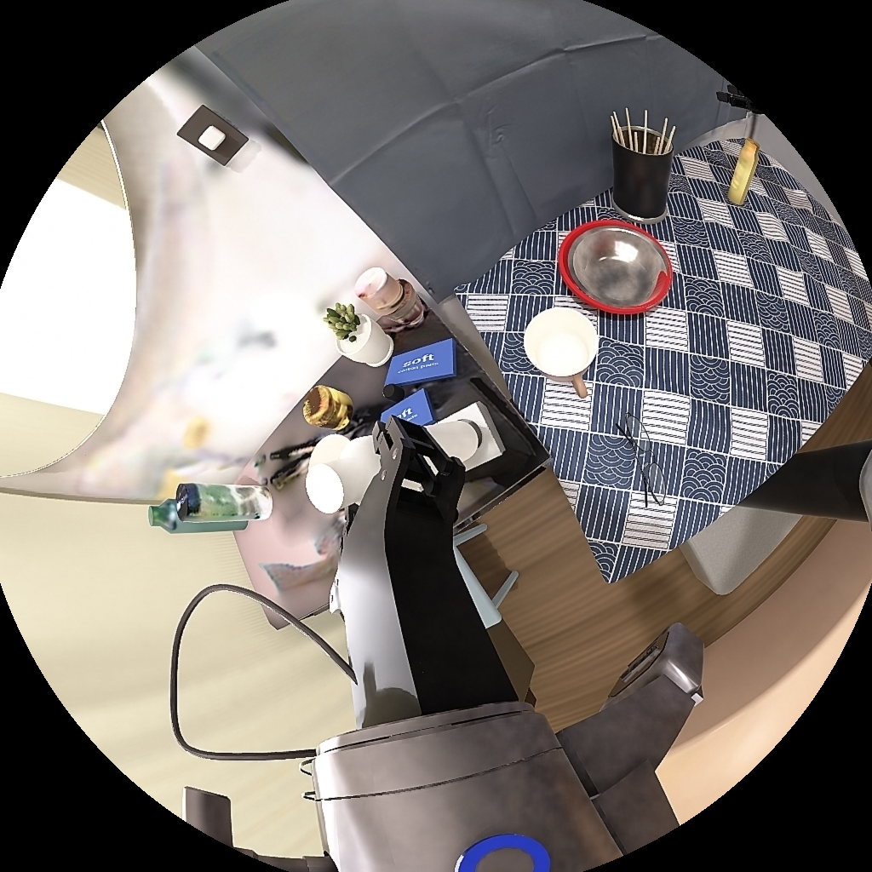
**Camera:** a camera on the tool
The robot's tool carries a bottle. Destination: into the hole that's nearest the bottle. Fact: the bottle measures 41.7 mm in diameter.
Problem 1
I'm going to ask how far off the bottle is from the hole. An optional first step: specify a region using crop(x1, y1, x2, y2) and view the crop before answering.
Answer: crop(410, 380, 510, 480)
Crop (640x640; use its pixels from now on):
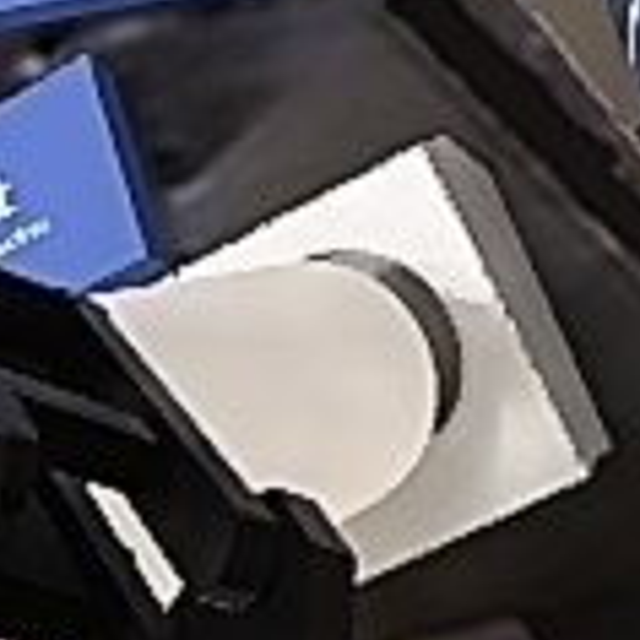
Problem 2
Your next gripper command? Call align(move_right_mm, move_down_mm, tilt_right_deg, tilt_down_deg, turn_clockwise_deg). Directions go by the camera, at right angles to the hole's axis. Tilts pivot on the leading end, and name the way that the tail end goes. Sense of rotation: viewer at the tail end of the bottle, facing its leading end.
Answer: align(-3.5, 4.0, 6, 3, 0)
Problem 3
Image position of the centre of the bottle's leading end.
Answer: (312, 389)
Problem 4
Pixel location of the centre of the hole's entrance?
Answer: (349, 364)
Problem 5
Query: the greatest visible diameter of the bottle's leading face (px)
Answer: 256
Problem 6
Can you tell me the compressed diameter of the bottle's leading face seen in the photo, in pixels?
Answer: 240
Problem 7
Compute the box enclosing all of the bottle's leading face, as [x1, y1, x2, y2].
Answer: [194, 261, 436, 515]
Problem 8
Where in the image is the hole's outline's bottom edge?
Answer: (347, 476)
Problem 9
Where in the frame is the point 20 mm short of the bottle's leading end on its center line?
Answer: (272, 403)
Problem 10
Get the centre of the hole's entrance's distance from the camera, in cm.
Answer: 37.8 cm
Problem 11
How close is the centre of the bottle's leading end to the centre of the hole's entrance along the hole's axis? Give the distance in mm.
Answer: Unclear from nearly end-on: probably 19 to 58 mm. A side view would settle it.
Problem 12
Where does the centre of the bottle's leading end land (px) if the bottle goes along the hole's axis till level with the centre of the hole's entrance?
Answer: (368, 343)
